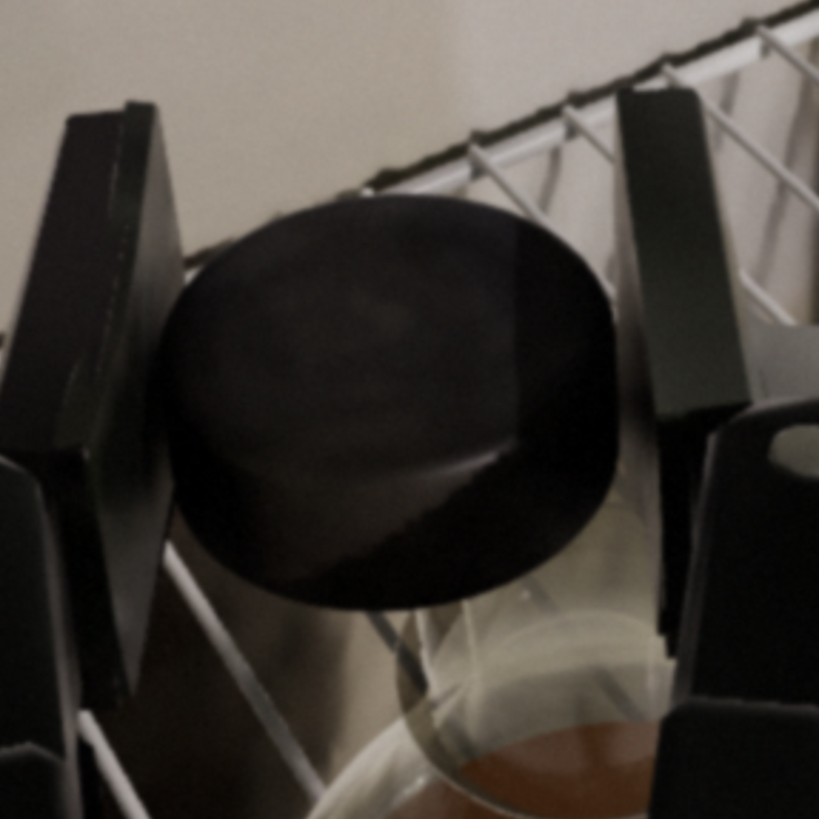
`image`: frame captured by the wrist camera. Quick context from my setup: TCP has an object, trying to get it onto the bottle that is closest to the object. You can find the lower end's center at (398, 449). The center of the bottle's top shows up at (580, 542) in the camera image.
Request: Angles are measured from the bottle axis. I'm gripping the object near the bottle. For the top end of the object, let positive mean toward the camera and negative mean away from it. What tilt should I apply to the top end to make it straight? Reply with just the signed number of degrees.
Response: 3

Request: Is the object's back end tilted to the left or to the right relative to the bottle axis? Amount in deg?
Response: Right, 3°
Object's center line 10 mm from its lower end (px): (389, 338)
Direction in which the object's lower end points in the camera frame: [-0.03, 0.81, 0.59]
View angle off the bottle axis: 41°
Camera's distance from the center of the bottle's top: 16.5 cm
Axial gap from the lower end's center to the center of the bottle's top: 10.4 mm
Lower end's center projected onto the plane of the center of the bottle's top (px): (414, 549)
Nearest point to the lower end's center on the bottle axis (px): (571, 442)
